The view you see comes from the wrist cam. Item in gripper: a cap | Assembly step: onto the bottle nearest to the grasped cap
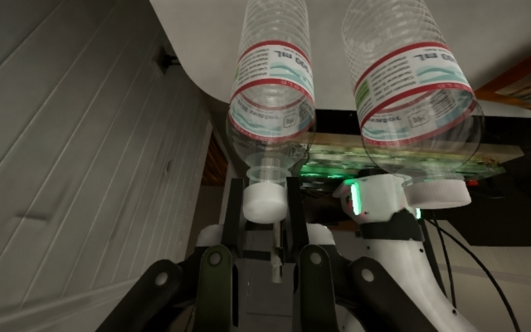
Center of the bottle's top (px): [268, 176]
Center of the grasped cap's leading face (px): [265, 196]
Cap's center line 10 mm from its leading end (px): [265, 211]
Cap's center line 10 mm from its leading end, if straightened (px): [264, 213]
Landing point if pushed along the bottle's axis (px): [266, 176]

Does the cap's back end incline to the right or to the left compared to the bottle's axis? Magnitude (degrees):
Right, 3.1°

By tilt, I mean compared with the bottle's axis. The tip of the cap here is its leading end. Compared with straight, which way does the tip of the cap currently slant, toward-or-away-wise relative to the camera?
Away from the camera
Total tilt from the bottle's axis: 21.2°
